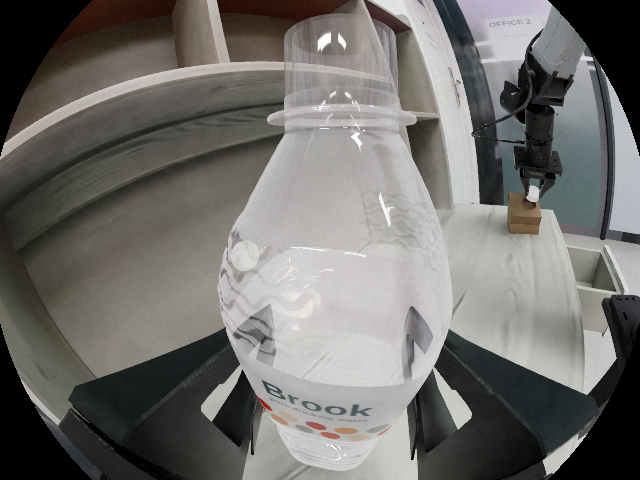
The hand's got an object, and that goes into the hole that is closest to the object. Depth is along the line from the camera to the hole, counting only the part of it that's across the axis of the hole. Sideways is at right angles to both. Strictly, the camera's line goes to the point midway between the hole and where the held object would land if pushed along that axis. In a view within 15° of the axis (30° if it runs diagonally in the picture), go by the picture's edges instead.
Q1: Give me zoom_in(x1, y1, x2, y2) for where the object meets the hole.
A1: zoom_in(470, 160, 570, 260)
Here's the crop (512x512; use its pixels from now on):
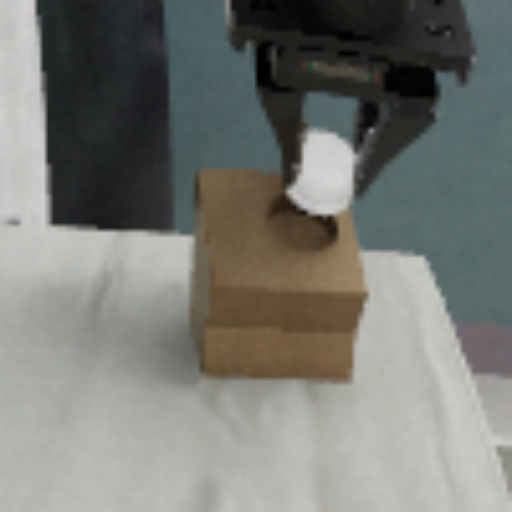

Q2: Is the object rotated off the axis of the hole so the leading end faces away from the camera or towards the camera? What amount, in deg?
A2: 0 deg

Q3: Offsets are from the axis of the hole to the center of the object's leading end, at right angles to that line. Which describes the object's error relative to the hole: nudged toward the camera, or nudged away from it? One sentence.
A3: It's nudged away from the camera.

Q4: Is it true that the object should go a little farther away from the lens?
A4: No

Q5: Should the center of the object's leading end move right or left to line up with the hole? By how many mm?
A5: Unclear from this view: somewhere between 14.0 mm left and 3.0 mm left. I'd look again from closer, or from another side.

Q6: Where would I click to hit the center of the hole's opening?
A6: (301, 222)

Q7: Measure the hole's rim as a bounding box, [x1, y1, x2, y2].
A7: [265, 192, 337, 253]

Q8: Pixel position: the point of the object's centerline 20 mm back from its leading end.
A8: (324, 154)

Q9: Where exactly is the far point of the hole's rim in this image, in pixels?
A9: (306, 194)

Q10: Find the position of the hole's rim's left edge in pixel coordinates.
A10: (265, 211)

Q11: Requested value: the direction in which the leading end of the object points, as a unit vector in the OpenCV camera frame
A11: [0.49, 0.58, 0.65]

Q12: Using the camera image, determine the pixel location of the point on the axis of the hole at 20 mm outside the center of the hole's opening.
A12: (307, 189)

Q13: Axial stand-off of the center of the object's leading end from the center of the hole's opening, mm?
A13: Can't tell exactly from this far: probably 0 to 40 mm. A closer look would settle it.

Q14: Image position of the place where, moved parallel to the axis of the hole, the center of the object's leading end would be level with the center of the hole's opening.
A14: (314, 208)
